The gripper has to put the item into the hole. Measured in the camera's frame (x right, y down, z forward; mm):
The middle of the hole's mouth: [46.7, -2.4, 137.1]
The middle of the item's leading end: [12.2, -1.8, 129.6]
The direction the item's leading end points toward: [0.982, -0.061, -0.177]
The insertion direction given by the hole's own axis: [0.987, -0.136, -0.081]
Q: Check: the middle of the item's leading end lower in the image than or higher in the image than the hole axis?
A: higher
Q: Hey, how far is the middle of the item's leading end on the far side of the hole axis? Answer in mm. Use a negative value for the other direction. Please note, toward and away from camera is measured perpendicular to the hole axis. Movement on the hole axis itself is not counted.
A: -10
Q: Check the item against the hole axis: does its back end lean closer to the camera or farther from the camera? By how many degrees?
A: farther, 5 deg
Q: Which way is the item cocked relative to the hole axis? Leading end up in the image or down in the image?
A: down
